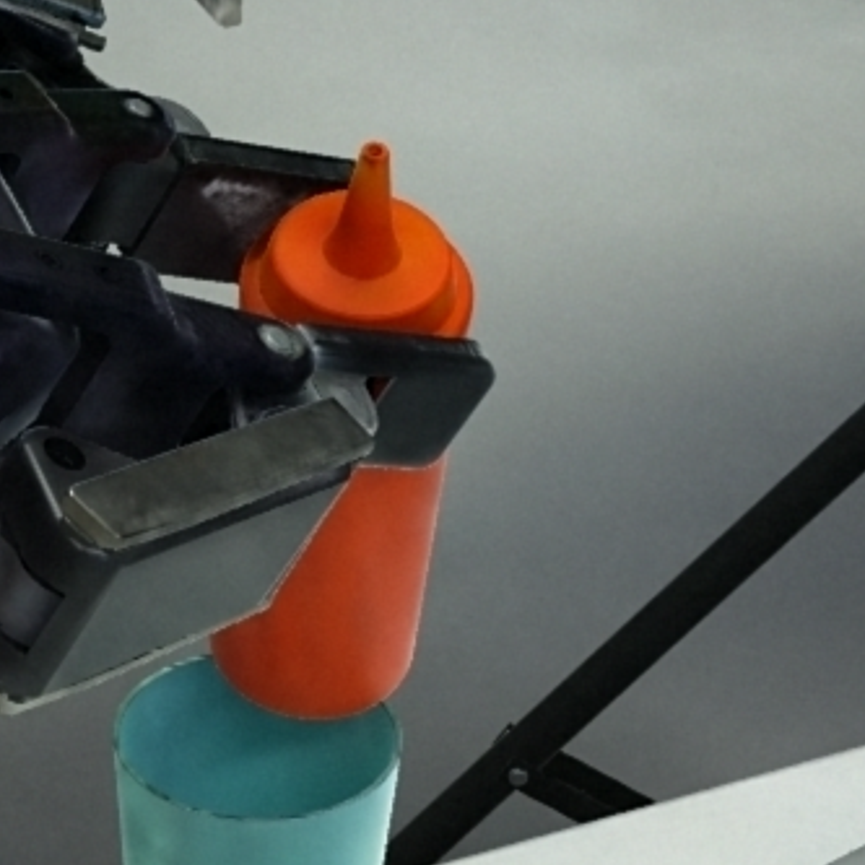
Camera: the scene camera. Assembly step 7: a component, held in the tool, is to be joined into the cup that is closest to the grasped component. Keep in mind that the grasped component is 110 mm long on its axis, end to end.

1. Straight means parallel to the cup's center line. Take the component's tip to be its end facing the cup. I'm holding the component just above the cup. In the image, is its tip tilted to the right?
No
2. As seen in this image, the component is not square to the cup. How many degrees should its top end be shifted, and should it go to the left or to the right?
2.9 degrees, to the left
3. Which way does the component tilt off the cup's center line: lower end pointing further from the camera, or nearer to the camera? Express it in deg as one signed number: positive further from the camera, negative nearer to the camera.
15.9
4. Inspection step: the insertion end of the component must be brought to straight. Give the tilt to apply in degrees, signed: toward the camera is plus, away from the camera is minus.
15.9°
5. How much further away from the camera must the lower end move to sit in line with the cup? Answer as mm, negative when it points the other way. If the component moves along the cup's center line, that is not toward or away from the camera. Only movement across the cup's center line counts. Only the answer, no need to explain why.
-16.7
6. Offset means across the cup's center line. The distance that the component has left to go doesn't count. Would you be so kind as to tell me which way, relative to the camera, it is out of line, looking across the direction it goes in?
Away from the camera
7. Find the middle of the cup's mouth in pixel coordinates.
(257, 732)
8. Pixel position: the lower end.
(310, 641)
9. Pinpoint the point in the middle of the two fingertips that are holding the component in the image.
(403, 313)
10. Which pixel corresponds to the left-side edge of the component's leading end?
(208, 633)
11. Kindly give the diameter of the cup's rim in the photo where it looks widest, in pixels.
275 px
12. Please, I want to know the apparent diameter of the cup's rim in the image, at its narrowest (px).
163 px
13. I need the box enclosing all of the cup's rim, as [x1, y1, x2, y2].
[119, 653, 394, 817]
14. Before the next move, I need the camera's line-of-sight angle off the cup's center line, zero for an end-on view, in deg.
53.7°
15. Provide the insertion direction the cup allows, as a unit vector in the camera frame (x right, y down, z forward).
[-0.04, 0.83, 0.55]
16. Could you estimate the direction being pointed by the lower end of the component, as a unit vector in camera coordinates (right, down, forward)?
[-0.09, 0.65, 0.76]
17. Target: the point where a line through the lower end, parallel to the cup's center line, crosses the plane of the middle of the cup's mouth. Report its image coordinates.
(309, 675)
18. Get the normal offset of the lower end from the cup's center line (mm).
18.6 mm
